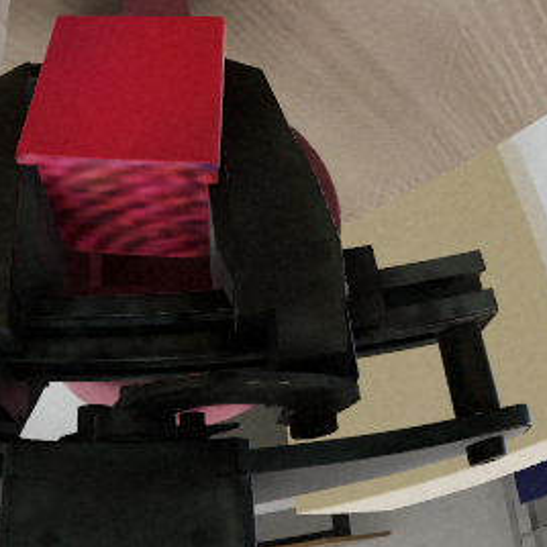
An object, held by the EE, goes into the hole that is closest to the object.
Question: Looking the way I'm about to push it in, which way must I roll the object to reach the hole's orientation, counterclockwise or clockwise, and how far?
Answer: Counterclockwise, 8°.
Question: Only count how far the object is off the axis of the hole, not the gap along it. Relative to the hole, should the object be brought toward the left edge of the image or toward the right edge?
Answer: It should be brought toward the right edge.
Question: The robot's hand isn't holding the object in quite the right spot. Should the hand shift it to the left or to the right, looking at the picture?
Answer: It should shift it to the right.
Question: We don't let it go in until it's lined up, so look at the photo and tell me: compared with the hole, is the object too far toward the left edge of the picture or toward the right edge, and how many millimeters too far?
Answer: Toward the left edge, 3.5 mm
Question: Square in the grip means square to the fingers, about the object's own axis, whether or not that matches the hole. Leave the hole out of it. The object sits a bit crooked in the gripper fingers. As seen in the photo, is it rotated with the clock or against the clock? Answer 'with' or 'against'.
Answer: with
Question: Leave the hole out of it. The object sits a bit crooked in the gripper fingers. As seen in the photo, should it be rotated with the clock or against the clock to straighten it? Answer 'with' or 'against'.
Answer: against
